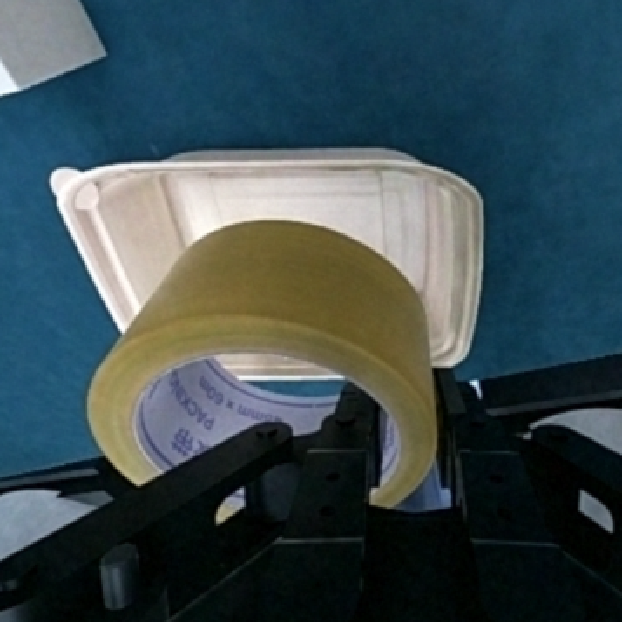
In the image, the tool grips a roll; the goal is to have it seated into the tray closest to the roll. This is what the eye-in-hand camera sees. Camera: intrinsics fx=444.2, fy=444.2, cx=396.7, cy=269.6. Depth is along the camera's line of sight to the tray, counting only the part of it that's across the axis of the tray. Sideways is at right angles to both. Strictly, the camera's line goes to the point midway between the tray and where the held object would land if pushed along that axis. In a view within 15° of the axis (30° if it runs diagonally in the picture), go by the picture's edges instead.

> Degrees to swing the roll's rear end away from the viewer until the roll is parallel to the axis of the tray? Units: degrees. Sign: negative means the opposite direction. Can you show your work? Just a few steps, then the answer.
If it were straight, the roll would be seen about 45° from end-on
It's seen about 44° from end-on
Its rear end leans 45 - 44 = 1° toward the viewer, so its leading end points away from the viewer
Answer: 1
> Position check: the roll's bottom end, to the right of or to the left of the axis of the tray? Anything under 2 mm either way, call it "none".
Right
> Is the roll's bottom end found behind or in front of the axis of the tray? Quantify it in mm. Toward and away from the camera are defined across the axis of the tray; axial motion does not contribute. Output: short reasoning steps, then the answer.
Leading end at [297, 332], tray at [288, 289]
Gap along the axis ≈ 45.1 mm
Pushed straight in, it lands at [315, 265]
Its miss has a component of 30.0 px toward the viewer
Scale that way ≈ 1.64 px/mm
Offset = 30.0 / 1.64 = 18.3 mm
Answer: In front, 18.3 mm
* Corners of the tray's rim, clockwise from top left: [49, 170], [481, 163], [460, 374], [153, 377]
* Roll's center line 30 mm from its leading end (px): [280, 393]
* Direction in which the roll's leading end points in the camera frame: [0.00, -0.56, 0.83]
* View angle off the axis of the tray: 40 degrees
